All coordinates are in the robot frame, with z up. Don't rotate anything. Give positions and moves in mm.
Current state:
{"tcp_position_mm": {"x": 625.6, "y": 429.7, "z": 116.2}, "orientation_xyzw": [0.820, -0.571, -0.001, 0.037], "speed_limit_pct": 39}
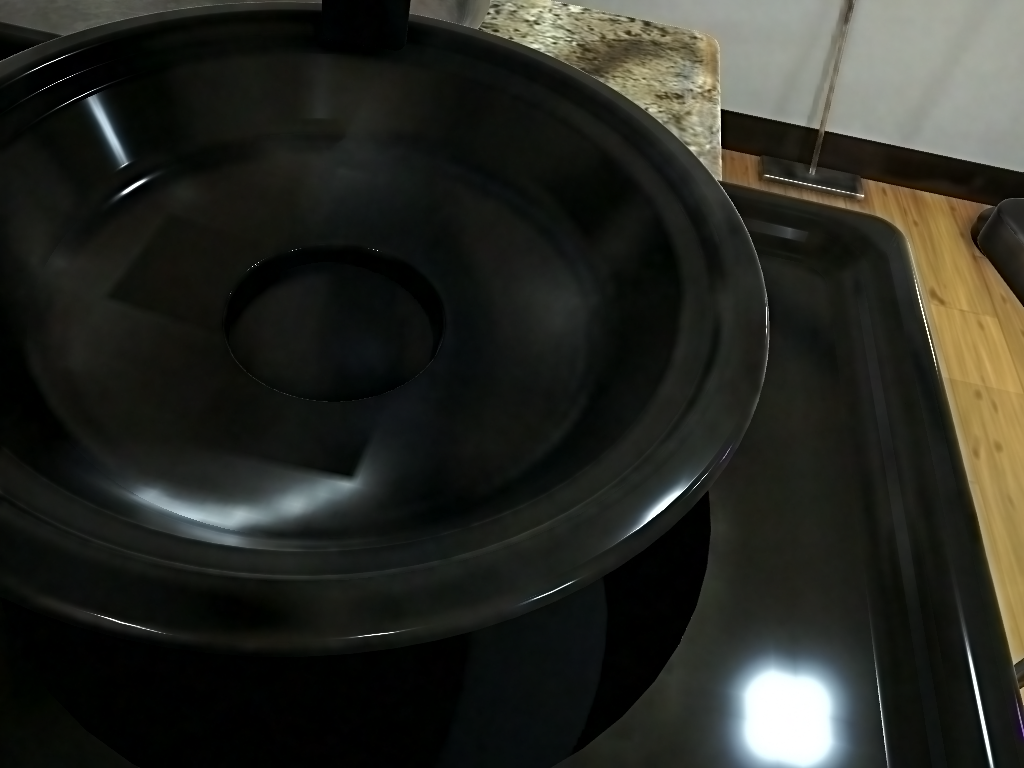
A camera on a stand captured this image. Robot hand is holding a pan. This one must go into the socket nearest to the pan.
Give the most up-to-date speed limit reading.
39%
